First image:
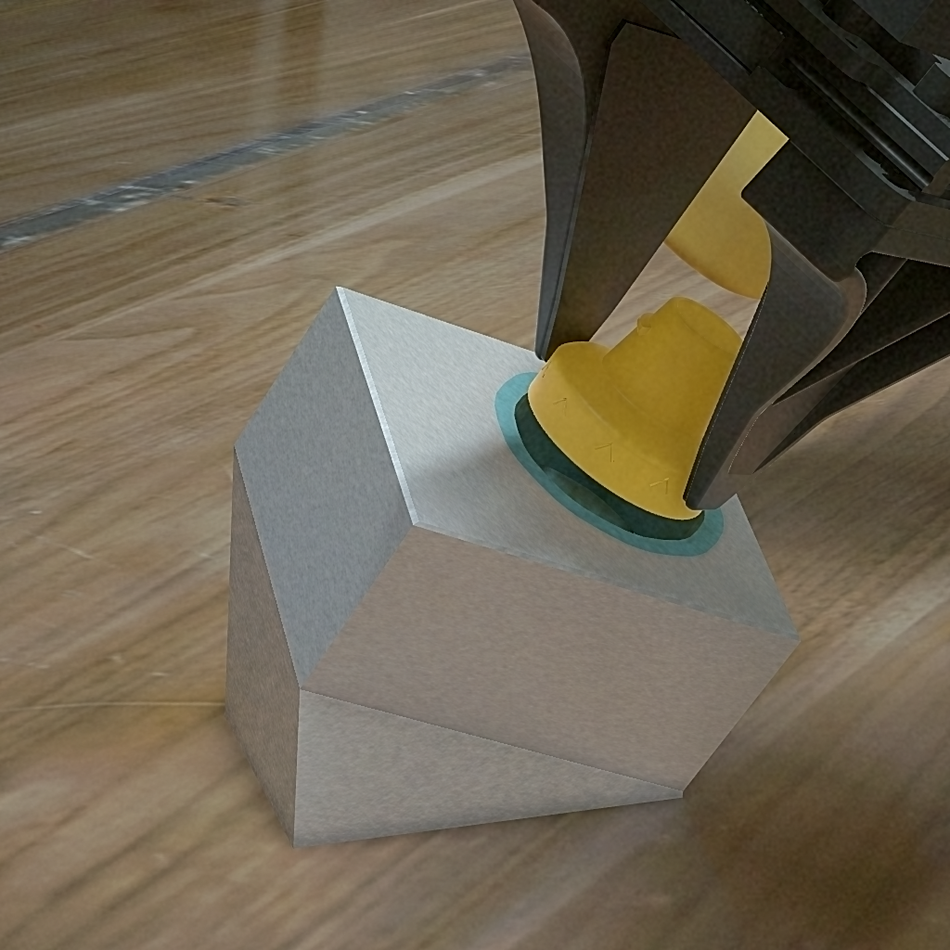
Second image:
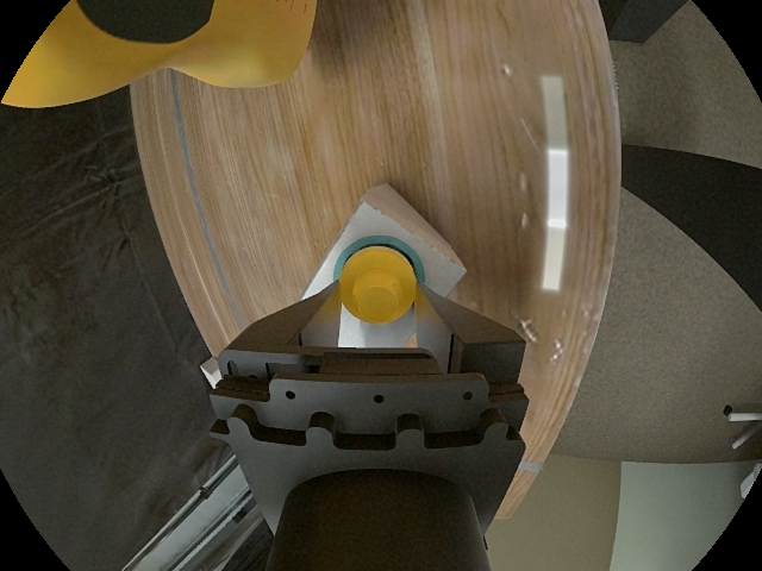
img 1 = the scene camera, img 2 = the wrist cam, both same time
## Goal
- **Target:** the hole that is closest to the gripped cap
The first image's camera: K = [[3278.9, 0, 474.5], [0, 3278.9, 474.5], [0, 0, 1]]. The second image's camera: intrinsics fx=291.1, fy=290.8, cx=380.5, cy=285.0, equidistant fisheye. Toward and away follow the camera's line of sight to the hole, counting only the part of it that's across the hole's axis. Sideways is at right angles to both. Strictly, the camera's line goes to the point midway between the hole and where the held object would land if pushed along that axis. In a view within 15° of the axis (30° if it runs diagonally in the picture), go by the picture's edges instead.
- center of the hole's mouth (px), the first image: (610, 462)
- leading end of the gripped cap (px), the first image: (615, 448)
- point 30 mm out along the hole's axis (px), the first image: (694, 345)
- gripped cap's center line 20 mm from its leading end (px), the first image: (676, 368)
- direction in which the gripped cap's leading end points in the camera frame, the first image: [-0.56, 0.74, 0.38]
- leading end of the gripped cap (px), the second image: (377, 282)
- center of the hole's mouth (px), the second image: (379, 279)
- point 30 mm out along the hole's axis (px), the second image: (379, 307)
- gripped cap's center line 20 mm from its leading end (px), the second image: (377, 296)
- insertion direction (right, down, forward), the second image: [-0.01, -0.44, 0.90]
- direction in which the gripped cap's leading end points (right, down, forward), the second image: [0.00, -0.33, 0.94]
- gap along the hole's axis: 3.2 mm
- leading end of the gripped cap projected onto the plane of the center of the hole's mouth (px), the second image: (377, 280)
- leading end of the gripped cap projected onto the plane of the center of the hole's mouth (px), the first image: (606, 460)
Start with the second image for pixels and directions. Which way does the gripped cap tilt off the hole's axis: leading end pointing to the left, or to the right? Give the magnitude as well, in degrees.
0.6 degrees right
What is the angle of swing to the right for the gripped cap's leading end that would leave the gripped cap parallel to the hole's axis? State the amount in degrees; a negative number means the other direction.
-0.6
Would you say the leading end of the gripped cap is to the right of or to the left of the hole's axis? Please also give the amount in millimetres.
0.7 mm left
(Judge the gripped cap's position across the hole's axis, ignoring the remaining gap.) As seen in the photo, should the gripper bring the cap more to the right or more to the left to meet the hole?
It should bring it more to the right.
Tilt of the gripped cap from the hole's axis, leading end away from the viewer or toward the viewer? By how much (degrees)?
6.5 degrees away
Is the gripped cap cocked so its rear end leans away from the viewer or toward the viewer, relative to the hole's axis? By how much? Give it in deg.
6.5 degrees toward
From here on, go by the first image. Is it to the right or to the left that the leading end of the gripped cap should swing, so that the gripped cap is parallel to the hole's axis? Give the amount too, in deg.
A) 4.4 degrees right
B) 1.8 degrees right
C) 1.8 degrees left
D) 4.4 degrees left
B
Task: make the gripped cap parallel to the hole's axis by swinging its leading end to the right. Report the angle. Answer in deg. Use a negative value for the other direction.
1.8
